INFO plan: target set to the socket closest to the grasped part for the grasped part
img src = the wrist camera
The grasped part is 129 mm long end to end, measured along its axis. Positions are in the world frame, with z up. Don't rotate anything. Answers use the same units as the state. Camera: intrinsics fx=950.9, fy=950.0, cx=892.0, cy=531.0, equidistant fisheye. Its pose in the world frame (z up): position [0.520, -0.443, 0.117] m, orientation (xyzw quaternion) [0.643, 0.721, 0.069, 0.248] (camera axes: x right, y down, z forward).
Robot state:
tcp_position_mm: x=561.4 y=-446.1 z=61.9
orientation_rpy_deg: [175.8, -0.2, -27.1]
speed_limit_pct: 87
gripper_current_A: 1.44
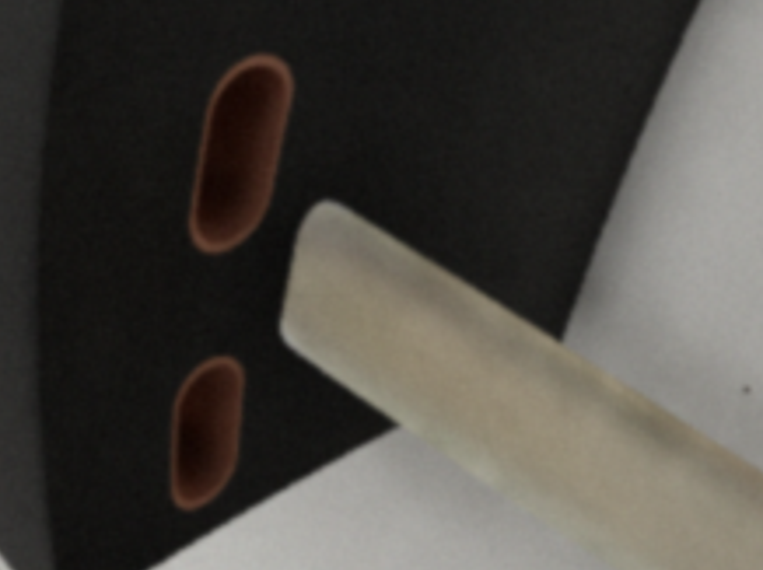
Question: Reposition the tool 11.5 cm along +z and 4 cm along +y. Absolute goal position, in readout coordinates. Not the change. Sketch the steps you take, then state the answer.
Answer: Now at x=561.4 y=-446.1 z=61.9
Move by x=0.0 y=40.0 z=115.0
x: 561.4 + 0.0 = 561.4
y: -446.1 + 40.0 = -406.1
z: 61.9 + 115.0 = 176.9
Answer: x=561.4 y=-406.1 z=176.9

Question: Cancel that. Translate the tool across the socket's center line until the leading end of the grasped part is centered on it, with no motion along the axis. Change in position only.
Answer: x=-6.2 y=3.0 z=2.1

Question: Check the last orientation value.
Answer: [175.8, -0.2, -27.1]
